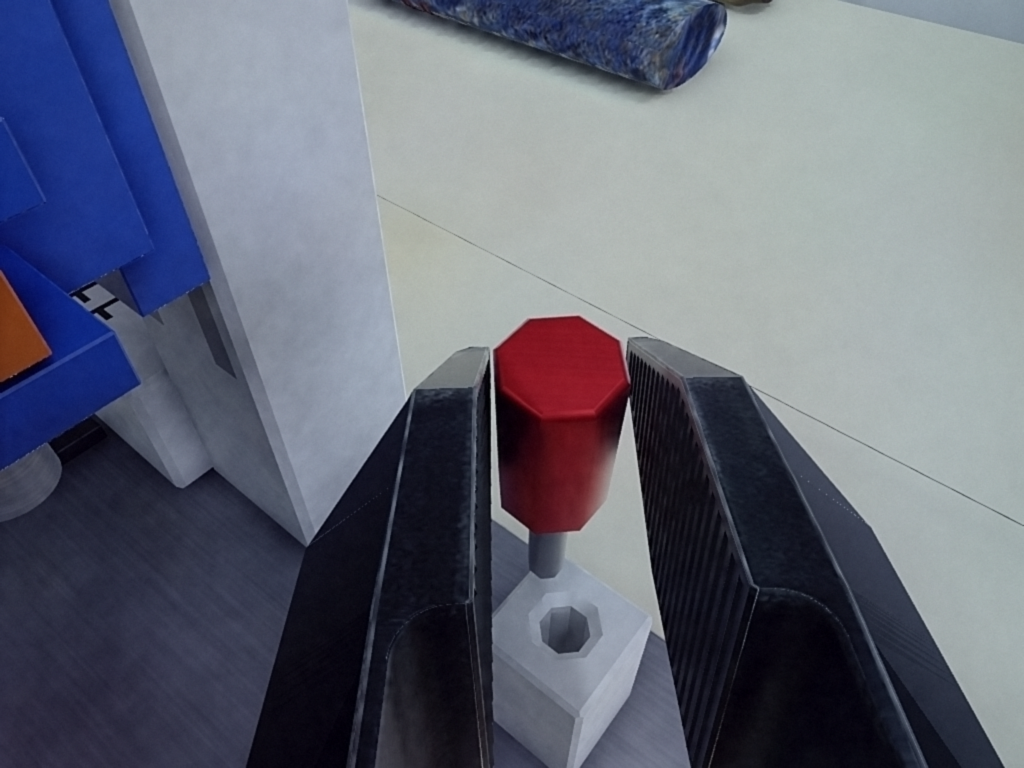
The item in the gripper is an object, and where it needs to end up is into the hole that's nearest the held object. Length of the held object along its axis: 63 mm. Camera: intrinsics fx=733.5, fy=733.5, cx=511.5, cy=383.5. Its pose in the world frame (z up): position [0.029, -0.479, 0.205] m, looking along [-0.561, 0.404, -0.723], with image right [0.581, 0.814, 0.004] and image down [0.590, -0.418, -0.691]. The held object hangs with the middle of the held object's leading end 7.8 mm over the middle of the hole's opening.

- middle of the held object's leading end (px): [544, 572]
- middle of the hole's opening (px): [565, 624]
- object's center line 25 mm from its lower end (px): [549, 511]
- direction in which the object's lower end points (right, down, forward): [0.01, 0.58, 0.81]
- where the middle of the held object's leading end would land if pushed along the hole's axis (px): [543, 593]
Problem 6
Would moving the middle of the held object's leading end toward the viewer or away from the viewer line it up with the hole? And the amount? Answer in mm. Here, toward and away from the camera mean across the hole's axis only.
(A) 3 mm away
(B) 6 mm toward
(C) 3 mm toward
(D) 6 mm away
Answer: B
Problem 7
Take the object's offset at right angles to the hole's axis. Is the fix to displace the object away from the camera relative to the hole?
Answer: No
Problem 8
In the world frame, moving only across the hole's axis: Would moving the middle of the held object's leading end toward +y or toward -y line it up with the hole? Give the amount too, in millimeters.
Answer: 0 mm
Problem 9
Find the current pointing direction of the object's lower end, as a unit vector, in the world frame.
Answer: [-0.11, 0.09, -0.99]
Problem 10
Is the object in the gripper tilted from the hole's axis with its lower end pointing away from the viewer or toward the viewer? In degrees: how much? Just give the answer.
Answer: 8° away
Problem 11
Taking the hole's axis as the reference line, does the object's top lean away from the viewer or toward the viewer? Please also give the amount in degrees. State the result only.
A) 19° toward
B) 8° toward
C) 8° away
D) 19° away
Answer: B
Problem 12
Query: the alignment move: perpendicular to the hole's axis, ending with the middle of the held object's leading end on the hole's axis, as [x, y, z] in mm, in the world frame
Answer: [7.3, -0.5, 0.0]
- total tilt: 8°
